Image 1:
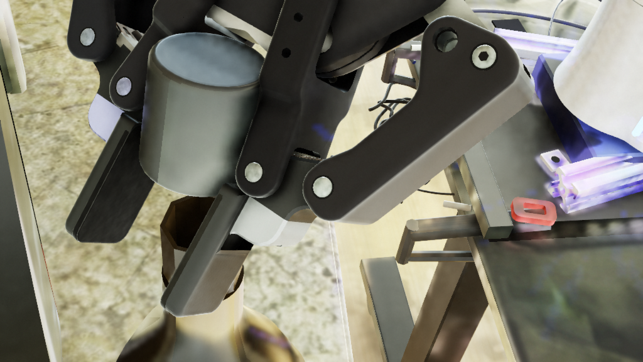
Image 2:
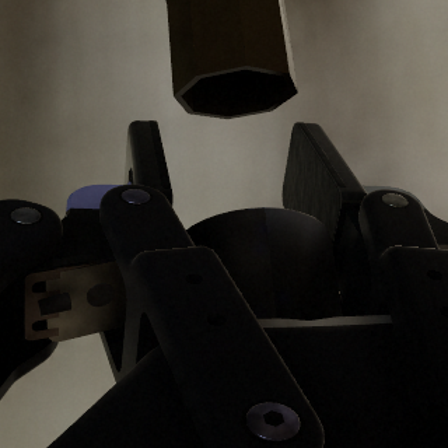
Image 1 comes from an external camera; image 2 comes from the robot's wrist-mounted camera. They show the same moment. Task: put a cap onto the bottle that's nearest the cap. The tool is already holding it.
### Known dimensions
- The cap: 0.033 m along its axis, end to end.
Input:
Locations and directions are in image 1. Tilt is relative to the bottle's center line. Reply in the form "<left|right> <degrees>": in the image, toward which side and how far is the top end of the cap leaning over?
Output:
right 8
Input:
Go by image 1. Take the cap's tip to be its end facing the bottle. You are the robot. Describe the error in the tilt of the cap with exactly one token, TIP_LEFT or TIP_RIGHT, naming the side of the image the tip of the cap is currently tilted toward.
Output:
TIP_LEFT
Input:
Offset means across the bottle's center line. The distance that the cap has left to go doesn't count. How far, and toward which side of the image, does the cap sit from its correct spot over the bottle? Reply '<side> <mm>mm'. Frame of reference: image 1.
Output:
left 1.8mm
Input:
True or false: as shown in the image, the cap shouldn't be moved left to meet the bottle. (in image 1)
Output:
True
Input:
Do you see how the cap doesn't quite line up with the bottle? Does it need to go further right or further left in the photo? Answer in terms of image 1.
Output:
It needs to go further right.
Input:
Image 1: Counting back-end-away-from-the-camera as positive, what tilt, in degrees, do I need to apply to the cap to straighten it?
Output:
-12 degrees
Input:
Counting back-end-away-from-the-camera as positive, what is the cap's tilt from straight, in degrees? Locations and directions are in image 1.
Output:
12 degrees
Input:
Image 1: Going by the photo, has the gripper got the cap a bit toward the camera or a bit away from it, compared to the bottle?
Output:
A bit toward the camera, 3.2 mm.
